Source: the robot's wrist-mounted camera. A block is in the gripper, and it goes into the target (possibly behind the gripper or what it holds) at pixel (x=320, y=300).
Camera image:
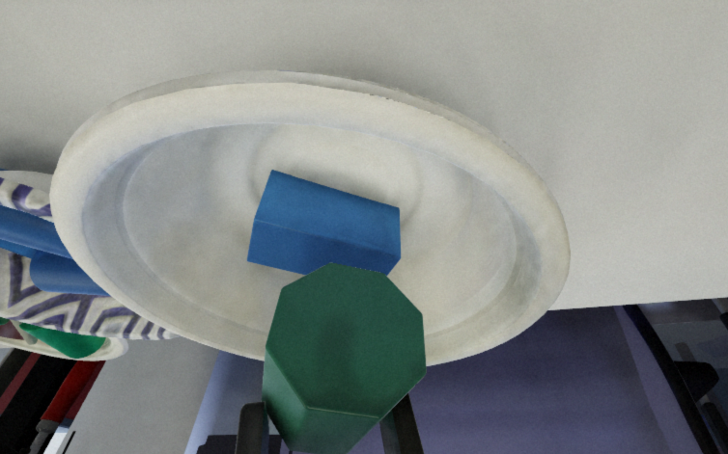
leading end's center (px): (343, 302)
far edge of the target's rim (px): (315, 365)
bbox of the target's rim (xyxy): [87, 123, 542, 367]
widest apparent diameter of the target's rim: 461 px
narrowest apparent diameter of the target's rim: 237 px
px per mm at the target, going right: 2.9
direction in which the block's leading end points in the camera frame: [0.06, -0.71, 0.70]
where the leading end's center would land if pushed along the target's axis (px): (344, 294)
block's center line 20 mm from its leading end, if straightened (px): (337, 365)
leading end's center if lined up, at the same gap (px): (319, 309)
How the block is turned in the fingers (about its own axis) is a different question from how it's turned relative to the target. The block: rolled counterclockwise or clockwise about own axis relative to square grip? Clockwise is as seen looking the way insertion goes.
clockwise
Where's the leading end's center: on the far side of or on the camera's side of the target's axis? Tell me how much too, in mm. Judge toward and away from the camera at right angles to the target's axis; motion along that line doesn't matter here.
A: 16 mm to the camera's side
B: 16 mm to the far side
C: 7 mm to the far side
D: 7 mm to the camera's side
D
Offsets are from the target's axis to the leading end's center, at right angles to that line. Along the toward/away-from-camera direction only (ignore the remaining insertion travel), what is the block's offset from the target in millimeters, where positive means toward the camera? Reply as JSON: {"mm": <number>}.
{"mm": 7}
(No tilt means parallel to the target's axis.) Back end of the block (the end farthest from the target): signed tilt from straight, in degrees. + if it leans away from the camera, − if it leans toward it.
-5°
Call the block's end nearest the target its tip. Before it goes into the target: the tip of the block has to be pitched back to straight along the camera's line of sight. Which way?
Toward the lens
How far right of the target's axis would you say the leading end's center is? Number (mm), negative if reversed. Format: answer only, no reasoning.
8
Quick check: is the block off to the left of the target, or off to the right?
It's off to the right.
